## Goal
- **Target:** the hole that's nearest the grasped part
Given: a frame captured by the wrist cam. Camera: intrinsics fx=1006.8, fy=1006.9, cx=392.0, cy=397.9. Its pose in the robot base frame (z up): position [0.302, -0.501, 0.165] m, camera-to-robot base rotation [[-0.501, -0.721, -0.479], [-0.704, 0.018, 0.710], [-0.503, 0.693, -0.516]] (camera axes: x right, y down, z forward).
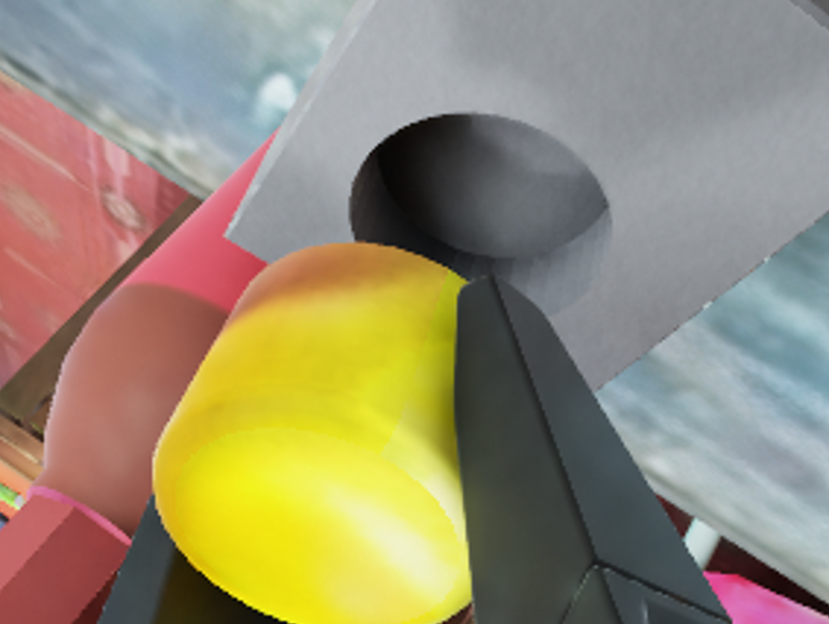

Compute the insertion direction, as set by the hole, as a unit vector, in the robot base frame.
[0.10, 0.30, -0.95]
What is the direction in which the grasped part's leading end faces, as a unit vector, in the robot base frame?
[0.02, 0.34, -0.94]
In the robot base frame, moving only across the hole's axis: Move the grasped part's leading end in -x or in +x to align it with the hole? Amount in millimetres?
-x, 5 mm
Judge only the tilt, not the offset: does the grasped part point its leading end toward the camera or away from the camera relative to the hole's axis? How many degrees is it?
Away, 6 degrees
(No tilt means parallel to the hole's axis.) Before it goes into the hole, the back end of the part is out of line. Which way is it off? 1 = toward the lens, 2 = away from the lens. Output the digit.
1
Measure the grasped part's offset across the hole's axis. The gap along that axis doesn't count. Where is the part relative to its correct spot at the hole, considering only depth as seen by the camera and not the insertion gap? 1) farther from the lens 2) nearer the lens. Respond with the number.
2
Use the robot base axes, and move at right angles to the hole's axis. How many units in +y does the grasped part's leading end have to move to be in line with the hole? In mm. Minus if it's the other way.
-4
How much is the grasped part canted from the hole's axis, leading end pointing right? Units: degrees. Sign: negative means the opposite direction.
2
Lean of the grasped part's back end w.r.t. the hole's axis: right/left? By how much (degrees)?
Left, 2 degrees
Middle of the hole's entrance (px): [477, 230]
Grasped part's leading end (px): [379, 360]
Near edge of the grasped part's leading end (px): [410, 244]
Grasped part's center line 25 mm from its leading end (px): [319, 525]
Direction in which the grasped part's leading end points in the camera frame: [0.22, -0.66, 0.72]
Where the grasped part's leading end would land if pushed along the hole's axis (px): [427, 210]
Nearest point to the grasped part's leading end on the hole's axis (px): [437, 382]
